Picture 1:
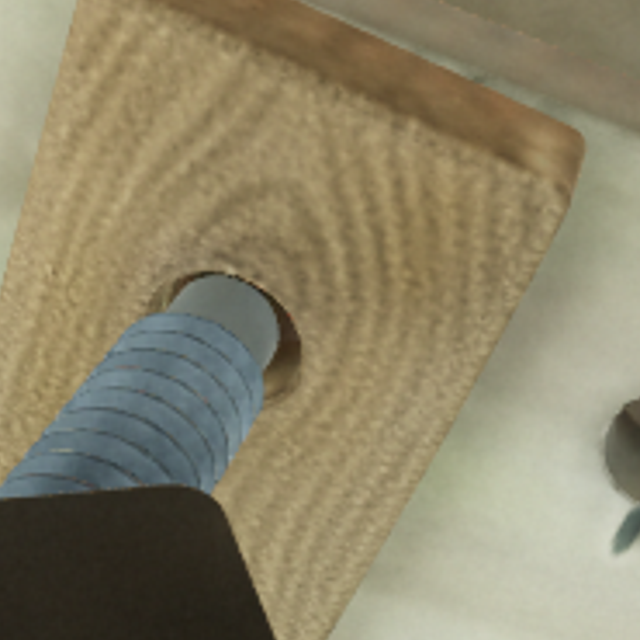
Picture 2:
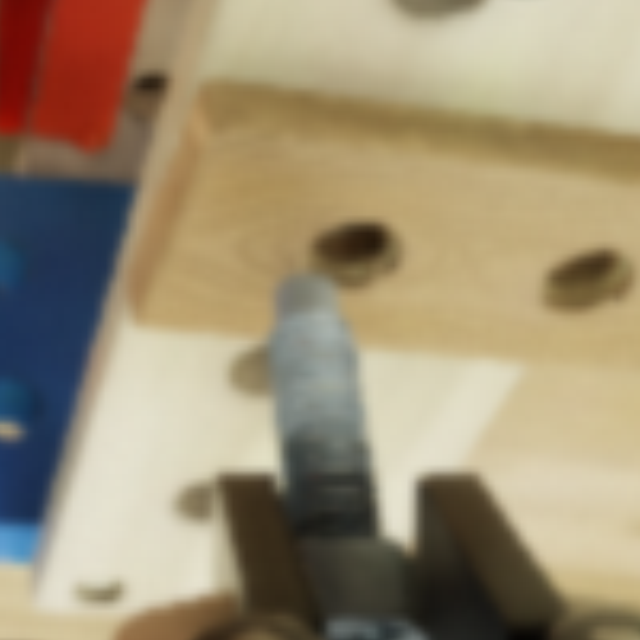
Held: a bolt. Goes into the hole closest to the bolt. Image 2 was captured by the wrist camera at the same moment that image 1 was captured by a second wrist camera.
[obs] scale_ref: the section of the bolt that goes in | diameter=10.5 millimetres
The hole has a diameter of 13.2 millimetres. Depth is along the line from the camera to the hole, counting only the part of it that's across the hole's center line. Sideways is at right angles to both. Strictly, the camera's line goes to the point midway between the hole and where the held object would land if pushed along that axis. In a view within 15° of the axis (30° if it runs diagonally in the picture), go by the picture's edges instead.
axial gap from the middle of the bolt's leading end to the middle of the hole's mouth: 7.6 mm
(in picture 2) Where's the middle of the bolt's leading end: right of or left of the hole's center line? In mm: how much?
left, 7.4 mm
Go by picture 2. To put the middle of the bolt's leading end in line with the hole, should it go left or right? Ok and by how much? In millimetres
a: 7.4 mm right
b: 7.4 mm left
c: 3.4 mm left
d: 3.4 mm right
a
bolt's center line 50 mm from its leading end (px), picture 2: [348, 636]
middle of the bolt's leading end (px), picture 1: [228, 321]
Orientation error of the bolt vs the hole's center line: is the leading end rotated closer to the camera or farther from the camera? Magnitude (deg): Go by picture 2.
farther, 1 degree
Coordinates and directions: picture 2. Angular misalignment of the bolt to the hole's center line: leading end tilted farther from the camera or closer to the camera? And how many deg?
farther, 1 degree
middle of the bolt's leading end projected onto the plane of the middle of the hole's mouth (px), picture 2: [295, 247]
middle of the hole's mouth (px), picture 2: [353, 256]
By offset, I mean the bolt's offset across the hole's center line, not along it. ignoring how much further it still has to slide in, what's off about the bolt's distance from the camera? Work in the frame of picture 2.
it's too close
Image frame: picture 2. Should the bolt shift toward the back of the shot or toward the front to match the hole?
Toward the back
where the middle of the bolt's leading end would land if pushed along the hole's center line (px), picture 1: [262, 268]
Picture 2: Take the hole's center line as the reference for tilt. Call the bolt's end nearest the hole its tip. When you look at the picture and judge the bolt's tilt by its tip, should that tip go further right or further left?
The tip should go further left.
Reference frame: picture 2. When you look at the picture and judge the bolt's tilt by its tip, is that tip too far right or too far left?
The tip is too far right.
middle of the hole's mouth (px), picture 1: [224, 342]
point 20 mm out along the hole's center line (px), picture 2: [381, 374]
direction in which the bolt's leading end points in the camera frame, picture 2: [-0.01, -0.79, 0.62]
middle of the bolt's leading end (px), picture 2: [304, 290]
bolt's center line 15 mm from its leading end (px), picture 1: [150, 432]
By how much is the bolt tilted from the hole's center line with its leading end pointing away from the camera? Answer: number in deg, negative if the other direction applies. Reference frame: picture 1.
3
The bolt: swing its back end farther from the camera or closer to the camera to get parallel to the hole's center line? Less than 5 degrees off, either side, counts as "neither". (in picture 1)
neither
